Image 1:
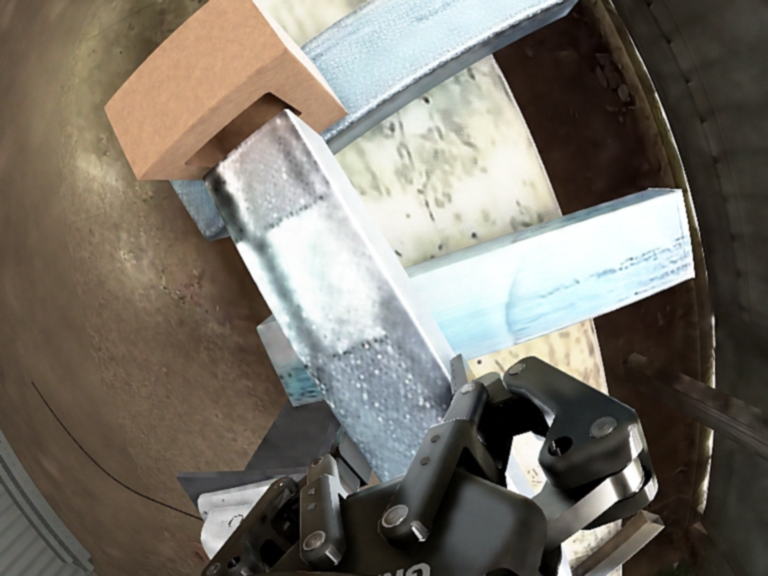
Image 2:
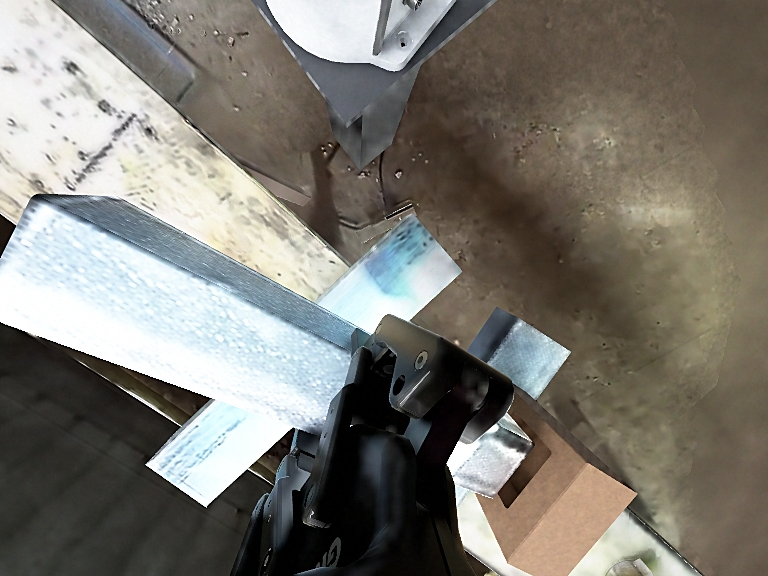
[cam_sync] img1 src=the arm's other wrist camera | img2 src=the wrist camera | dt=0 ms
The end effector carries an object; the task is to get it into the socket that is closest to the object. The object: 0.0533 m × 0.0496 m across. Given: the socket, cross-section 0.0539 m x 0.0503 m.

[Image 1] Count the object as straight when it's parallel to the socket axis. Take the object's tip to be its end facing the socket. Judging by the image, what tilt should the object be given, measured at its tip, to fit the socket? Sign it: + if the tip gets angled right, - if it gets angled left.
-3°
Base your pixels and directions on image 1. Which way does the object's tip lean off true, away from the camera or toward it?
Away
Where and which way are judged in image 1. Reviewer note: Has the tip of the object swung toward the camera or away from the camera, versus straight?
The tip has swung 10° away from the camera.
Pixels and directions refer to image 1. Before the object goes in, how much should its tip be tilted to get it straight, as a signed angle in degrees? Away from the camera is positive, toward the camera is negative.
-10°
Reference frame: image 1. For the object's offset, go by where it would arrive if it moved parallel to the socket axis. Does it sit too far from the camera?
Yes.
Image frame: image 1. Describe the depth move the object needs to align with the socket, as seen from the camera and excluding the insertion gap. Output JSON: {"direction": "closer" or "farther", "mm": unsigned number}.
{"direction": "closer", "mm": 3}
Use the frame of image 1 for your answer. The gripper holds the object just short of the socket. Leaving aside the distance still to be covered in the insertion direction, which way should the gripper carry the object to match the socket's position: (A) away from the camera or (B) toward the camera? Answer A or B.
B
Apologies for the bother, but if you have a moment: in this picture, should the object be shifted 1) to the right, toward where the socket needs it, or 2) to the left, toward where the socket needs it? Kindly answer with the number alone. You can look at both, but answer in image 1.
2
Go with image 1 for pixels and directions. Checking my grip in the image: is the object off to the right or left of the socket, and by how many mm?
Right, 3 mm
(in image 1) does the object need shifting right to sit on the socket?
no
